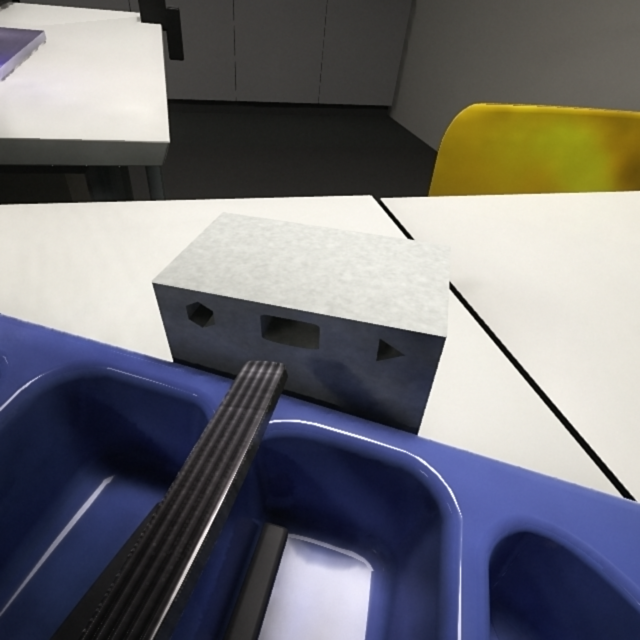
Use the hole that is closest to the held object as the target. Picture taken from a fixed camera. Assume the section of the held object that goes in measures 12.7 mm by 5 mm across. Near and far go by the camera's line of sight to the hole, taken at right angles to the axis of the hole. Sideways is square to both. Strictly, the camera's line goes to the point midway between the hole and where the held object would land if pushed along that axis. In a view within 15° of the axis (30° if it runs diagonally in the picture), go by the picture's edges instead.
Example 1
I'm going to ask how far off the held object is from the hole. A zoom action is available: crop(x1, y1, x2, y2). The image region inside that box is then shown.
crop(160, 280, 440, 560)
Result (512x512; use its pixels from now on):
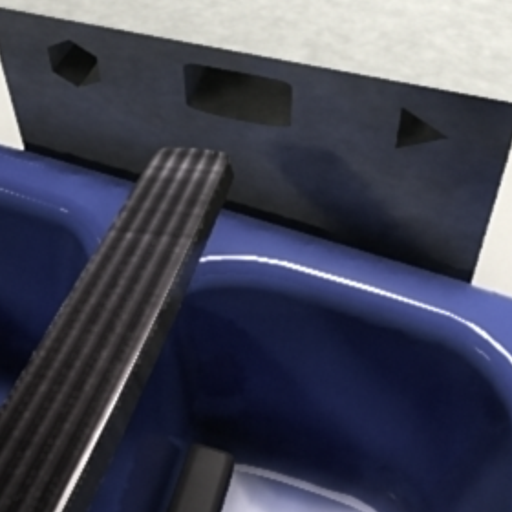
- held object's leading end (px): (197, 159)
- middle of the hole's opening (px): (237, 96)
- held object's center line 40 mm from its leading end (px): (57, 425)
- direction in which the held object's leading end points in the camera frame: [0.28, -0.61, 0.74]
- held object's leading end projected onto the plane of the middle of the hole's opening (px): (233, 86)
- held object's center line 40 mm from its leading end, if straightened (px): (64, 424)

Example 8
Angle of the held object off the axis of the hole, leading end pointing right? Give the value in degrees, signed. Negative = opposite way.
+0.9

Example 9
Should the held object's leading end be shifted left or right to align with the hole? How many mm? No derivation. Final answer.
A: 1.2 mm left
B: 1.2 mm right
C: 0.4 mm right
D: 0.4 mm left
B

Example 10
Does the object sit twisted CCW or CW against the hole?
It sits twisted 11.5° CCW.

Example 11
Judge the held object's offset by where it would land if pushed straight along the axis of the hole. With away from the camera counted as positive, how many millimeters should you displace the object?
1.6 mm

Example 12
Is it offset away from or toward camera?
Toward

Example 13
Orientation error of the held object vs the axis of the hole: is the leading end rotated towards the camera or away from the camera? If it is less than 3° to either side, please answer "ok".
ok
